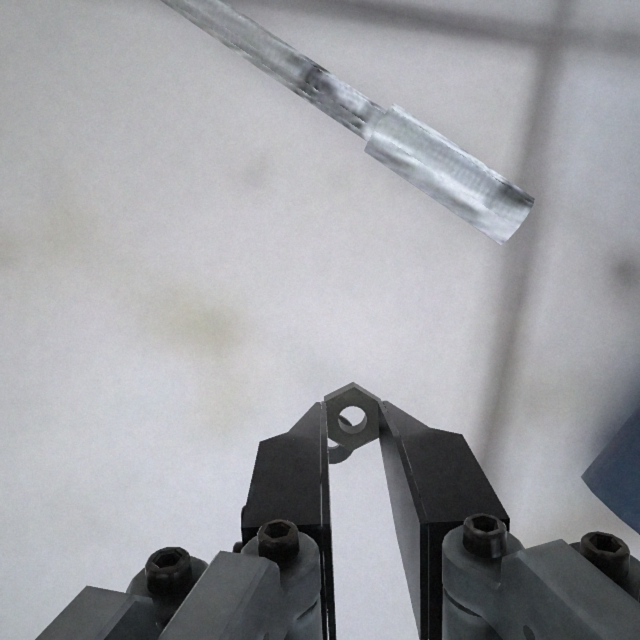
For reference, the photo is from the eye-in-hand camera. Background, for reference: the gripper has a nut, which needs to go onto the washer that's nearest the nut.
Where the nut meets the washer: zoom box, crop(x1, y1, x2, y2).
crop(270, 300, 480, 510)
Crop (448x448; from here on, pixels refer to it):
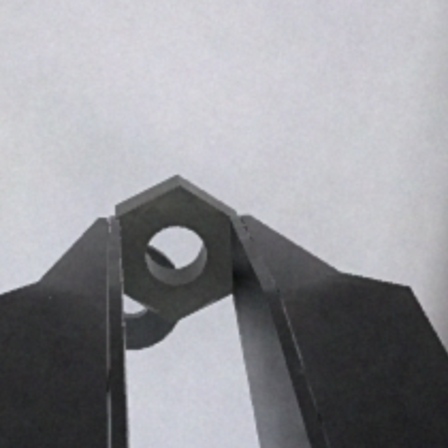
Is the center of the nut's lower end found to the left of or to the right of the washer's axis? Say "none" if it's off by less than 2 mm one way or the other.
Right
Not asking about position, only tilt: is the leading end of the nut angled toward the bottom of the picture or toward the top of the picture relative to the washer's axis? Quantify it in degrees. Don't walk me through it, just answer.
Up, 9.7 degrees
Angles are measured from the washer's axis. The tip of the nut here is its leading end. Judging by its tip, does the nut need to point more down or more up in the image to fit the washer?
down
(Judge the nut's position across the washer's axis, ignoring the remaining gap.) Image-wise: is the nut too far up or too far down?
Too far up
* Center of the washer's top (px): (130, 298)
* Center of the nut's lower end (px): (173, 239)
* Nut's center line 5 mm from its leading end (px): (175, 253)
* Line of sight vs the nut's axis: 18.3 degrees
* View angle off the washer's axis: 11.0 degrees
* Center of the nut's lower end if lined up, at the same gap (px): (130, 308)
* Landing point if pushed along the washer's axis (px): (171, 232)
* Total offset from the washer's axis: 9.4 mm
